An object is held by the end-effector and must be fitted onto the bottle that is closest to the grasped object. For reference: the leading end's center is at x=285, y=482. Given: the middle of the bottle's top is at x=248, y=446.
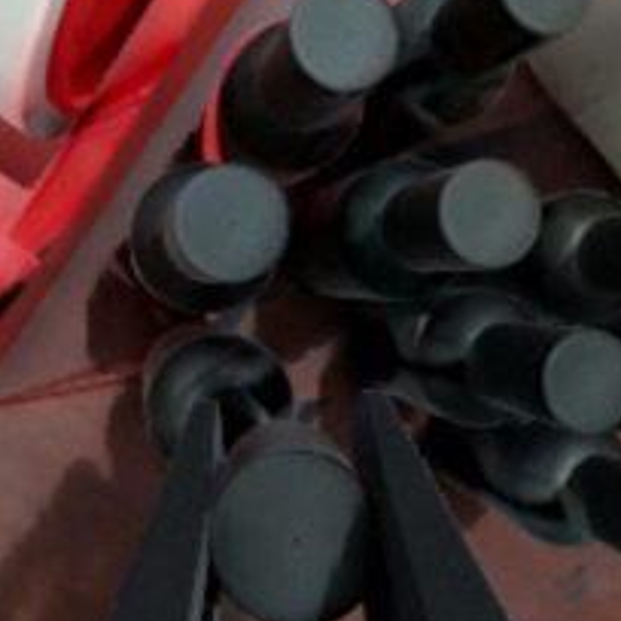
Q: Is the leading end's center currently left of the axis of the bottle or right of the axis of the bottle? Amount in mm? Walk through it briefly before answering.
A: Leading end at x=285, y=482, bottle at x=248, y=446
Gap along the axis ≈ 11.3 mm
Pushed straight on, it lands at x=269, y=461
Its miss has a component of 21.6 px right
Scale that way ≈ 5.39 px/mm
Offset = 21.6 / 5.39 = 4.0 mm
Final answer: 4.0 mm right

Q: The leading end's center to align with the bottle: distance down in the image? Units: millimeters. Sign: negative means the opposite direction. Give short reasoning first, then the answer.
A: Leading end at x=285, y=482, bottle at x=248, y=446
Gap along the axis ≈ 11.3 mm
Pushed straight on, it lands at x=269, y=461
Its miss has a component of 16.8 px down in the image
Scale that way ≈ 5.46 px/mm
Offset = 16.8 / 5.46 = 3.1 mm
Final answer: -3.1

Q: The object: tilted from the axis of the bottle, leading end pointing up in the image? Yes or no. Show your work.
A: Leading end at x=285, y=482
20 mm back along its center line: x=292, y=519
If it were straight, that would be at x=323, y=533
The difference has a component of 13.9 px up in the image
At about 7.58 px/mm, that's 13.9 / 7.58 = 1.8 mm
Its rear end leans asin(1.8 / 20) = 5° that way, so its leading end points down in the image
Final answer: No

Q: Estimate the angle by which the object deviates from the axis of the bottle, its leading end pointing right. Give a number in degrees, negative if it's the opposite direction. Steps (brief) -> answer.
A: Leading end at x=285, y=482
20 mm back along its center line: x=292, y=519
If it were straight, that would be at x=323, y=533
The difference has a component of 30.3 px left
At about 7.41 px/mm, that's 30.3 / 7.41 = 4.1 mm
Its rear end leans asin(4.1 / 20) = 12° that way, so its leading end points right
Final answer: 12

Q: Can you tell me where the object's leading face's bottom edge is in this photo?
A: x=285, y=547

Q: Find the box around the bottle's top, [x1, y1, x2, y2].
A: [223, 421, 272, 471]

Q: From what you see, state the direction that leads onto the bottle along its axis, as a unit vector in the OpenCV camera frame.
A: [-0.18, -0.03, 0.98]

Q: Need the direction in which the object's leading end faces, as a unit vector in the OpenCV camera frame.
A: [0.03, 0.06, 1.00]

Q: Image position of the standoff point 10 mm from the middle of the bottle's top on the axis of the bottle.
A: x=259, y=462
